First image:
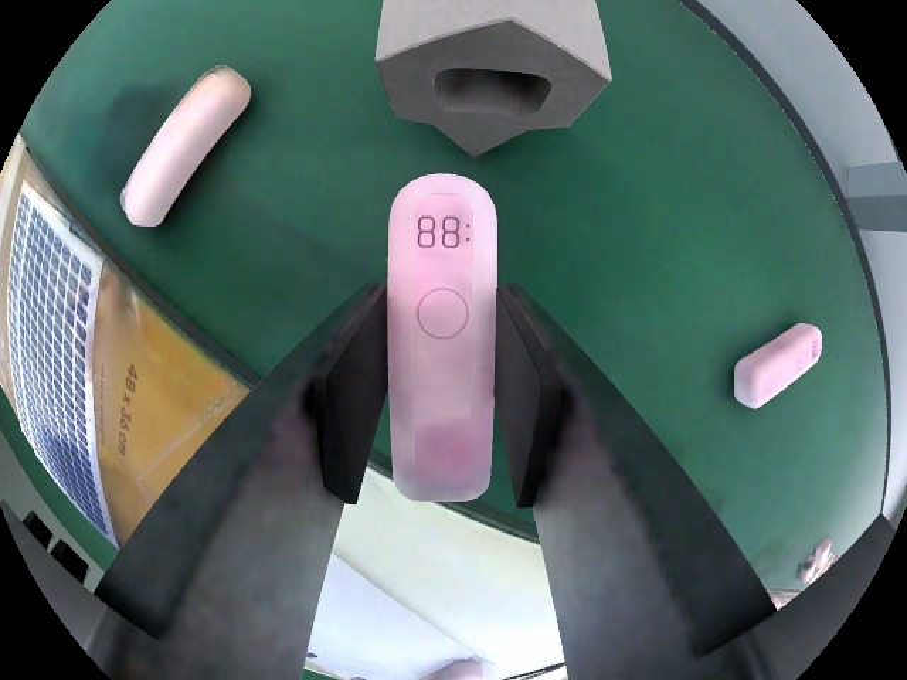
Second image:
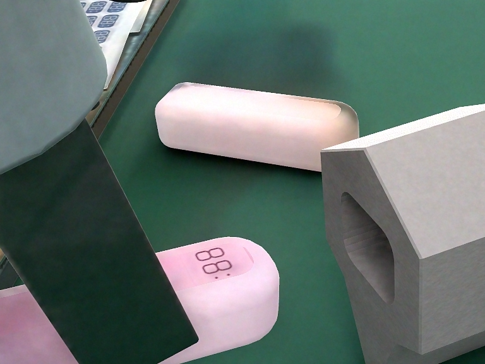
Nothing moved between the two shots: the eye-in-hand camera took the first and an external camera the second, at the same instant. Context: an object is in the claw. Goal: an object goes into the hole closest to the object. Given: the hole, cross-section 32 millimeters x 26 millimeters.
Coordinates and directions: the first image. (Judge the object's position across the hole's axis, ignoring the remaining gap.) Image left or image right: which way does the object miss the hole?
Image left
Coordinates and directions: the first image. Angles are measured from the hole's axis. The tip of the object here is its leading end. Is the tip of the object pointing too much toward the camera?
No
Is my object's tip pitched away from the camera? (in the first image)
Yes.
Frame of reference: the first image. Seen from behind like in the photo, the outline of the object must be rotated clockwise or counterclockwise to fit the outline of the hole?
counterclockwise
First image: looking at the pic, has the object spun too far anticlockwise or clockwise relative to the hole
clockwise
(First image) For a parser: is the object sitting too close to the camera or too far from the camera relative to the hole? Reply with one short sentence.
It is too far from the camera.
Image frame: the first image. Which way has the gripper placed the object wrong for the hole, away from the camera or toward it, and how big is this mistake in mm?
Away from the camera, 11 mm.
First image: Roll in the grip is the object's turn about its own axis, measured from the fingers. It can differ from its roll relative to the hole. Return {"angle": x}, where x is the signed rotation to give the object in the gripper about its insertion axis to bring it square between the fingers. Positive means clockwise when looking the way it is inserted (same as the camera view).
{"angle": -2.3}
